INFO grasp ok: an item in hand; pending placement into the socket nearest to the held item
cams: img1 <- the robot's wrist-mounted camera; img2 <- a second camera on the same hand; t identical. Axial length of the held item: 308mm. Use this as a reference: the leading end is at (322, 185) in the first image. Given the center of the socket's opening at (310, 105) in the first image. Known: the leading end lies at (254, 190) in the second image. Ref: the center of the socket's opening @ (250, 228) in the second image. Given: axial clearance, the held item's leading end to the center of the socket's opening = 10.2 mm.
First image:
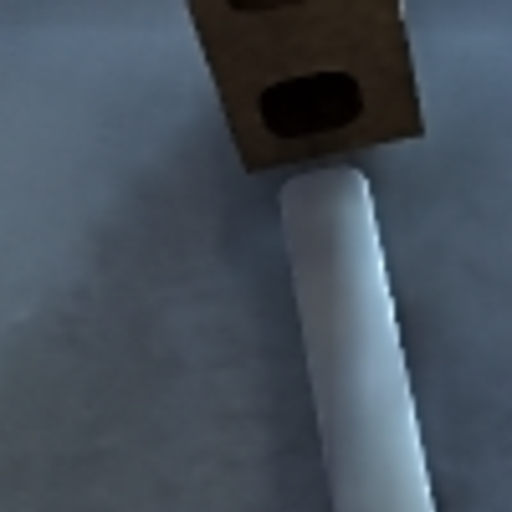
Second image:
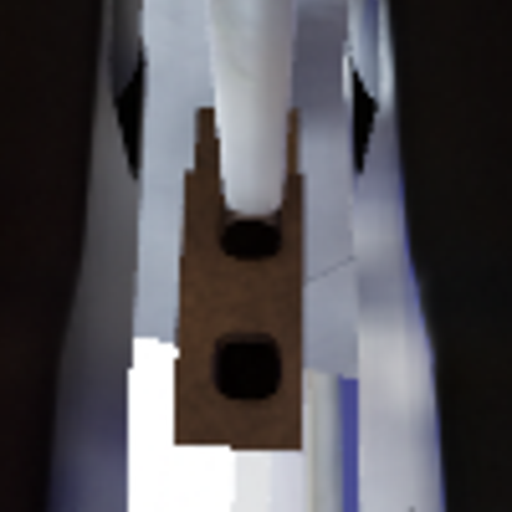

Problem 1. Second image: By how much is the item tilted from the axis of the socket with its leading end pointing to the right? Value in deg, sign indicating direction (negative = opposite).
0
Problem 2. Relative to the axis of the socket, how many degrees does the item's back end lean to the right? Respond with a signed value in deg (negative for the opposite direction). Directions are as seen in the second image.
0
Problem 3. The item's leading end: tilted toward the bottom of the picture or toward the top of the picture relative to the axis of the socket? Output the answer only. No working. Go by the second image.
down
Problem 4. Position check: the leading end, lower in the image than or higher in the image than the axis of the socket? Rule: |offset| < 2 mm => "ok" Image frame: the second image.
higher
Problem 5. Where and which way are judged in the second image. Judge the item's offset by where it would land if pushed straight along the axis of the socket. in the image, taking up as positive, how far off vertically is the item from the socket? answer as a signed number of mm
+5.3 mm
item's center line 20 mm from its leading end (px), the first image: (346, 309)
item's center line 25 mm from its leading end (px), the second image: (253, 149)
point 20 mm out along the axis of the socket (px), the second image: (249, 211)
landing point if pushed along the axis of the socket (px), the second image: (254, 199)
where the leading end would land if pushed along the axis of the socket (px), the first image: (312, 132)
